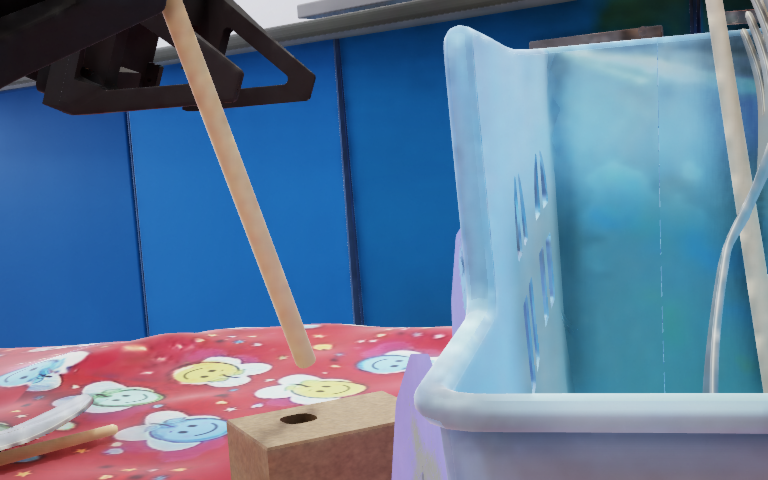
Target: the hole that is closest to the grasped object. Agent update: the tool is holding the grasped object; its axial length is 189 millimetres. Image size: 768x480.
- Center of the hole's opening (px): (298, 418)
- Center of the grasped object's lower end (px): (306, 363)
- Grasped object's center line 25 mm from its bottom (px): (272, 272)
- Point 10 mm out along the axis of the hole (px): (295, 376)
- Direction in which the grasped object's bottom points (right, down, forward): [0.28, 0.87, 0.41]
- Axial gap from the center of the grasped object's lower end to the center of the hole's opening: 11.4 mm
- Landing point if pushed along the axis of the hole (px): (310, 410)
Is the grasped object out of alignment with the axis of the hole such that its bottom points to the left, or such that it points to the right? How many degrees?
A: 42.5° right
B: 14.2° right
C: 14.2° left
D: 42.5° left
B
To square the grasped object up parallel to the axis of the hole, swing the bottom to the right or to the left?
Left
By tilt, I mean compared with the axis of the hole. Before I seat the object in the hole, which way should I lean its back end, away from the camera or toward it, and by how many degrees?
Away from the camera, by 17.8 degrees.
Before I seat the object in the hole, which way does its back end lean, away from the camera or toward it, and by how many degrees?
Toward the camera, by 17.8 degrees.
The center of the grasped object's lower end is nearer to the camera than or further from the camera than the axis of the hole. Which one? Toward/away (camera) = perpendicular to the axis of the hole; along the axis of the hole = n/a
Further
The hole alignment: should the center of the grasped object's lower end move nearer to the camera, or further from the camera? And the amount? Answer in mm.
6.2 mm nearer
